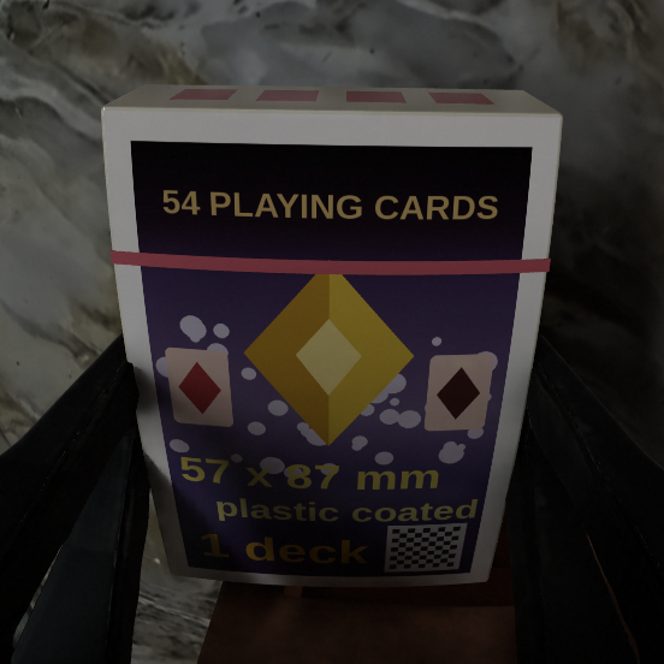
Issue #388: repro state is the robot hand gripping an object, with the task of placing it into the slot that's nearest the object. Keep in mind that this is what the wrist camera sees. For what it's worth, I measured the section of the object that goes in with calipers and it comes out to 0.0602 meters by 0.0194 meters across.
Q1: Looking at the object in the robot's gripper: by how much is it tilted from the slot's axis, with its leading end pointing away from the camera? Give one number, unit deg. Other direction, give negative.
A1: -5
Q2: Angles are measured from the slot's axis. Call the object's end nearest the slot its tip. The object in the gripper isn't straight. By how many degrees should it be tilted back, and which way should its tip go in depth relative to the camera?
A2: 5°, tip away from the camera
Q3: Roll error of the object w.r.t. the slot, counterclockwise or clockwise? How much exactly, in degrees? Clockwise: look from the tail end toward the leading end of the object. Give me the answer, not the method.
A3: counterclockwise, 6°
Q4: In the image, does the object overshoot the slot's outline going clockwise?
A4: No.
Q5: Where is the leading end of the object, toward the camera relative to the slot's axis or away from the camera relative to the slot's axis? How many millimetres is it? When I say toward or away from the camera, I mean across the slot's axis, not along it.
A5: toward, 3.4 mm
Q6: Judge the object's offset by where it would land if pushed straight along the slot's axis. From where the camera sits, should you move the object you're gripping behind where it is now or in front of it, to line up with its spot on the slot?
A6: Behind
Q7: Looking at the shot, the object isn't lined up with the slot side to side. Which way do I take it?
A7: Right
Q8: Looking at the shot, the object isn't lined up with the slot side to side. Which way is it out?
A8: Left
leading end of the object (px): [329, 551]
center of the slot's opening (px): [452, 558]
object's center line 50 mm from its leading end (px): [329, 350]
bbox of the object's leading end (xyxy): [169, 509, 488, 583]
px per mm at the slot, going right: 4.8
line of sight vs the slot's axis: 35°
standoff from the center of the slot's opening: 5.5 mm
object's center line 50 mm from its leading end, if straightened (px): [321, 366]
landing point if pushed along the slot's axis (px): [330, 566]
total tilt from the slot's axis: 5°
